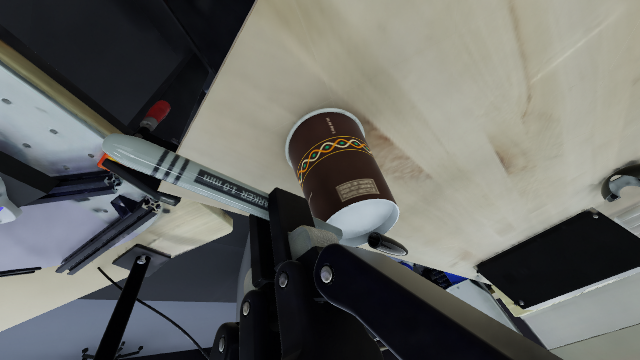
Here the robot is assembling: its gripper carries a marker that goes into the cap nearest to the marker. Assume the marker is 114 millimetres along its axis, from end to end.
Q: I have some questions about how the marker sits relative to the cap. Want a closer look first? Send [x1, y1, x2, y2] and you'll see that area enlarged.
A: [300, 170, 430, 300]
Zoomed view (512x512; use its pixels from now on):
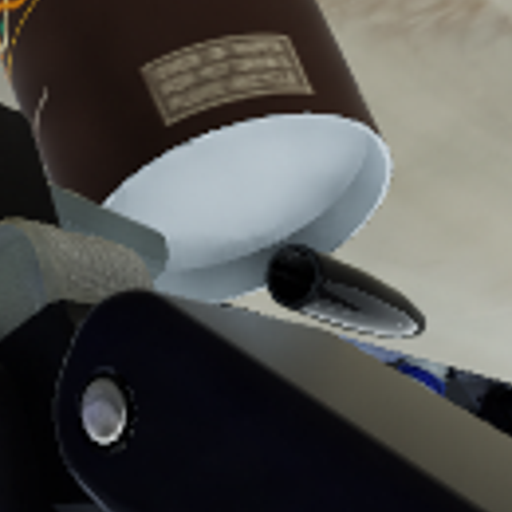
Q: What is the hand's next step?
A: Shift the marker 6 mm up in the image and 4 mm farther from the camera. Then slide it straight in.
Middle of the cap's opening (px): [291, 275]
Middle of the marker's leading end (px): [147, 256]
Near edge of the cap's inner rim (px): [314, 283]
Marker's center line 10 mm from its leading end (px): [103, 238]
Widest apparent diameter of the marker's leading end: 57 px
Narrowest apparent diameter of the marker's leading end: 39 px
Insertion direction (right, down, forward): [0.71, 0.39, 0.58]
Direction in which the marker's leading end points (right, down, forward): [0.72, 0.42, 0.55]
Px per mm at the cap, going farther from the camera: 4.4
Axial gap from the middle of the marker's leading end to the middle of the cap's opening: 44 mm
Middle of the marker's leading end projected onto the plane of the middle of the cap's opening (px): [301, 310]
